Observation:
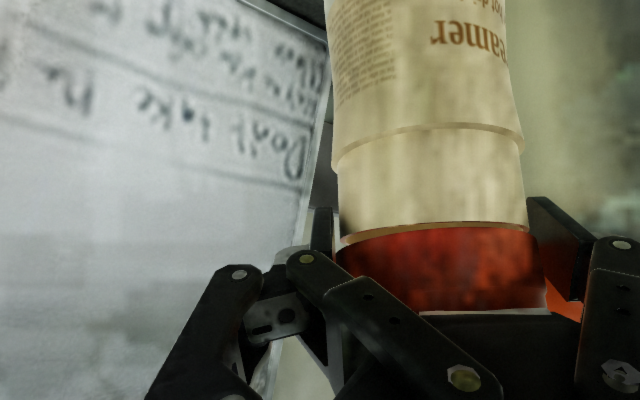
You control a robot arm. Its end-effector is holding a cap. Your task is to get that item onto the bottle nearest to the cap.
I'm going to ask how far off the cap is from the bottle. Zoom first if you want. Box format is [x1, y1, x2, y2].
[270, 80, 580, 390]
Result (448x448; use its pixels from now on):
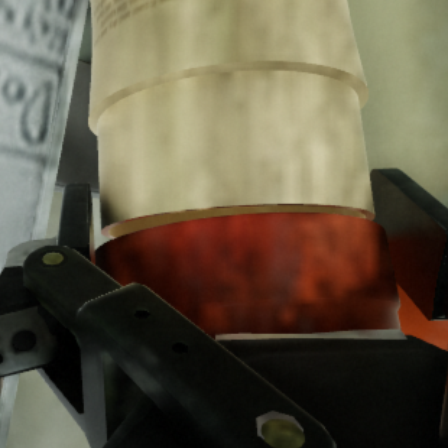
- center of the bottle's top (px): (229, 229)
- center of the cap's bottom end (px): (231, 248)
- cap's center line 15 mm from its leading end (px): (238, 306)
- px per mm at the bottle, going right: 3.9
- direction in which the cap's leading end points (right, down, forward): [-0.03, -0.94, 0.33]
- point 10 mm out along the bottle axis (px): (232, 267)
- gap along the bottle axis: 4.8 mm
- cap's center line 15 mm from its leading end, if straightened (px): (236, 306)
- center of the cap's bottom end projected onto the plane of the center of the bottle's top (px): (229, 230)

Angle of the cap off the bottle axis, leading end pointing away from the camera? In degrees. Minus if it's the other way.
5

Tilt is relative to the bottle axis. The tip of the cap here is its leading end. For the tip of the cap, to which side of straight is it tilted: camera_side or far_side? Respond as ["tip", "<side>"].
["tip", "far_side"]

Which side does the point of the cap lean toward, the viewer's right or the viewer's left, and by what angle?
The viewer's left, 2°

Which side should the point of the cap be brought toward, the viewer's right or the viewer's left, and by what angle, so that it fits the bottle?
The viewer's right, 2°

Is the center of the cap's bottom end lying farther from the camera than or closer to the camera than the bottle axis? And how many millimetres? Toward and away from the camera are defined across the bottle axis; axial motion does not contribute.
Unclear from this view: somewhere between 3.0 mm closer and 9.0 mm farther. A closer look or another angle would help.
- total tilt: 5°
